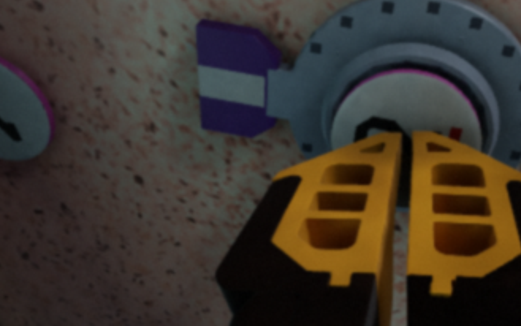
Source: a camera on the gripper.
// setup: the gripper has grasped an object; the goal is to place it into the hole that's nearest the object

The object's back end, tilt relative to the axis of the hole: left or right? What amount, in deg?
0.0°

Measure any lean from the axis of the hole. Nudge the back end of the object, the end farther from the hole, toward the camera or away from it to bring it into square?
Away from it

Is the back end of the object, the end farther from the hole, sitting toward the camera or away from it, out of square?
Toward the camera
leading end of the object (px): (405, 139)
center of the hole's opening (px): (407, 133)
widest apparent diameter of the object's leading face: 148 px
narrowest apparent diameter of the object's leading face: 132 px
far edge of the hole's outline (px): (400, 192)
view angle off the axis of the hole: 32.7°
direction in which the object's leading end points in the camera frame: [0.11, -0.50, 0.86]
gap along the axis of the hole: 4 mm
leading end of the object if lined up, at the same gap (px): (406, 141)
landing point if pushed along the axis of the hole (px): (406, 131)
